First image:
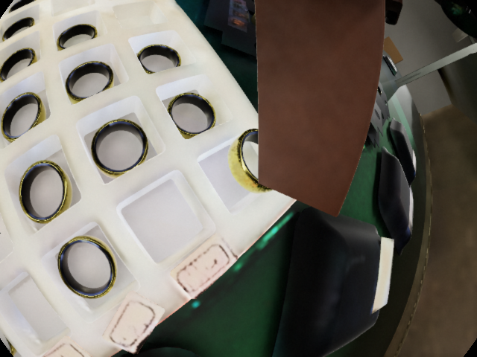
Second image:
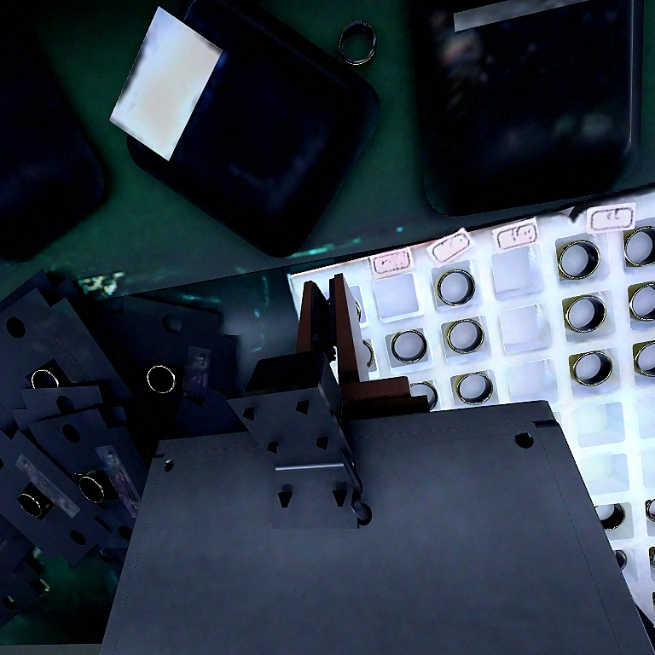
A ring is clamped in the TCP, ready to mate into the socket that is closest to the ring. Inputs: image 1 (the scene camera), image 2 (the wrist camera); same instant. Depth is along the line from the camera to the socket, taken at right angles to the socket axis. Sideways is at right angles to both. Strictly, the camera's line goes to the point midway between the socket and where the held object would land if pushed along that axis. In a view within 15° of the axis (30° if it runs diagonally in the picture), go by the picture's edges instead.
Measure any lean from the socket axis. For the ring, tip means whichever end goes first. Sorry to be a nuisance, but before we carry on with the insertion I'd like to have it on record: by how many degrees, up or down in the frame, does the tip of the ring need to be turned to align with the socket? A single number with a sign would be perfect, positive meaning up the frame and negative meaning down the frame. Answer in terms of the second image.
-5°

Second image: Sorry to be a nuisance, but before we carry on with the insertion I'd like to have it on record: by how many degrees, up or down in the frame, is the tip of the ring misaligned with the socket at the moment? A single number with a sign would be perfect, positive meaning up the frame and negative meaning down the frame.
+5°

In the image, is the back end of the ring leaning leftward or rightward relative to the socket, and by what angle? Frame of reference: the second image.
Leftward, 5°

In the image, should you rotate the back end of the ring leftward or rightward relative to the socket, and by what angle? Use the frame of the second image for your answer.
Rightward, 5°
